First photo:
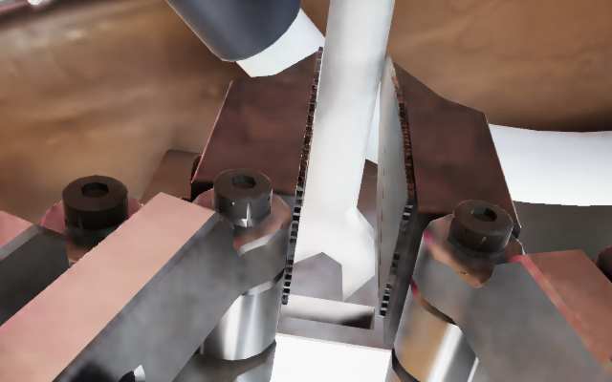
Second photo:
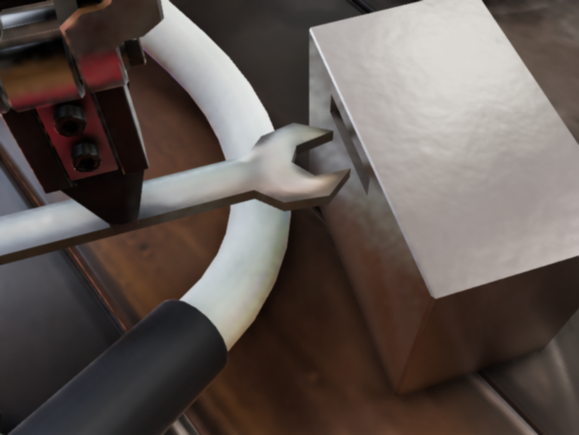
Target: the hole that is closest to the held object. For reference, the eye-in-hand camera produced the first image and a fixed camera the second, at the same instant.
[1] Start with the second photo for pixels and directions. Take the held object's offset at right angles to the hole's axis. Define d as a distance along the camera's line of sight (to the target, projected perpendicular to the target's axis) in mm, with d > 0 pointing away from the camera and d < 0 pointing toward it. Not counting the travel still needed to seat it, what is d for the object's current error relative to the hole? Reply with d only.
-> 3.4
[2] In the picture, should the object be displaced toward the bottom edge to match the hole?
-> No
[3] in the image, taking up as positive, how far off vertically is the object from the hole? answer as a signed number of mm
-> -2.3 mm
